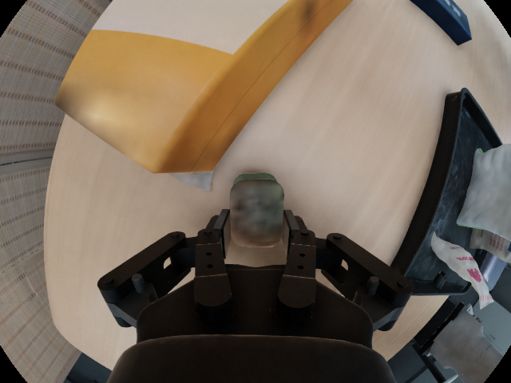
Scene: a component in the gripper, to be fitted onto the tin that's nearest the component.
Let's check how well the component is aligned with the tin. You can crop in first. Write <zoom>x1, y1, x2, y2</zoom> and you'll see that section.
<zoom>190, 150, 330, 290</zoom>
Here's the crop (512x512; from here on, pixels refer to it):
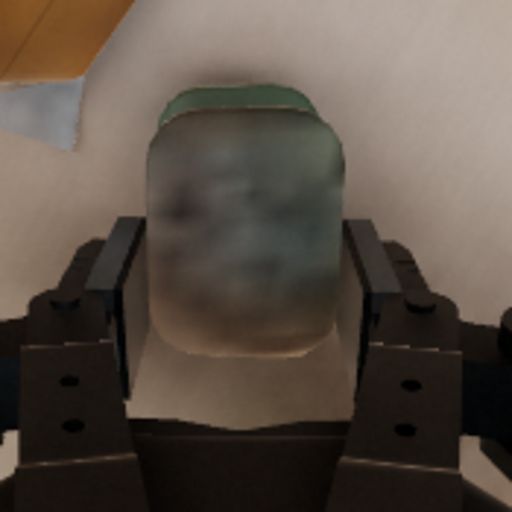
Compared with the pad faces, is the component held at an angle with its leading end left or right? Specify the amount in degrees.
Unclear from this view: somewhere between 9.0 degrees left and 27.0 degrees right. I'd look again from closer, or from another side.
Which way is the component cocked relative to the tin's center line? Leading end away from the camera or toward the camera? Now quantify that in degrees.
toward, 0.1 degrees
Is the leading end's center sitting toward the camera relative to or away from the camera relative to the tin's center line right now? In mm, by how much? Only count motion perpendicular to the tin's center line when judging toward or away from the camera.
0 mm
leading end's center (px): [243, 234]
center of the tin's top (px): [238, 197]
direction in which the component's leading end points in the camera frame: [0.02, -0.23, 0.97]
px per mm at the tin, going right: 4.2
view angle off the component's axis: 19.6 degrees
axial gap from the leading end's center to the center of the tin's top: 28 mm
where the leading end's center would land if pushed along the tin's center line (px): [237, 197]
